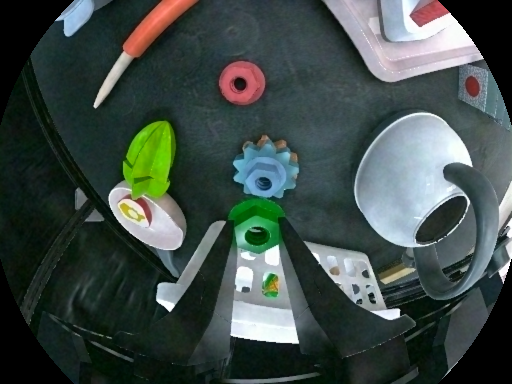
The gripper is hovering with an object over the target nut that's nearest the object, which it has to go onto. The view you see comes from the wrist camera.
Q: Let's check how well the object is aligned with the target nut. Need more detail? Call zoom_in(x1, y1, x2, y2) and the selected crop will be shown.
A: zoom_in(200, 150, 310, 260)
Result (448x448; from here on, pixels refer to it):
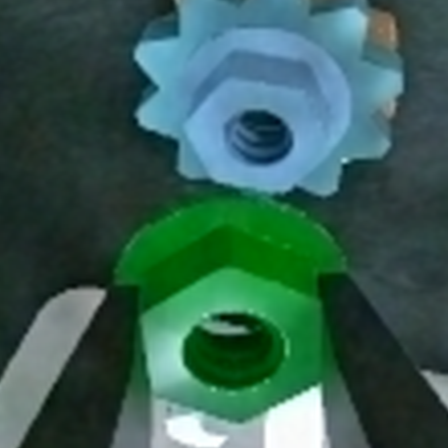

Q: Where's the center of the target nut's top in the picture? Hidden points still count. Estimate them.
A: (257, 138)

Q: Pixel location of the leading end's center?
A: (231, 298)

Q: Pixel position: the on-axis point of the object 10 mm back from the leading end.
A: (233, 341)

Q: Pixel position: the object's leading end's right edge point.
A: (345, 308)

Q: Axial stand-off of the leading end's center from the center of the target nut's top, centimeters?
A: 3.71 cm

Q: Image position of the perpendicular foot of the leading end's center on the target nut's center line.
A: (229, 295)

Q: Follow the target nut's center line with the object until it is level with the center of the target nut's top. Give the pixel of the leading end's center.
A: (258, 141)

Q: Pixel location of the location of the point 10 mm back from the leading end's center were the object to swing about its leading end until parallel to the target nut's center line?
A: (221, 353)

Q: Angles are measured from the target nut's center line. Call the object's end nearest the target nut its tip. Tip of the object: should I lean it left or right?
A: Right.

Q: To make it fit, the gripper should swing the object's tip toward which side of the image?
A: Right

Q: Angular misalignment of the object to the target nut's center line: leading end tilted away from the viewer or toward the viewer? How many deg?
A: 15.3° away

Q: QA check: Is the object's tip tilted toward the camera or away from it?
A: The tip is tilted 15.3° away from the camera.
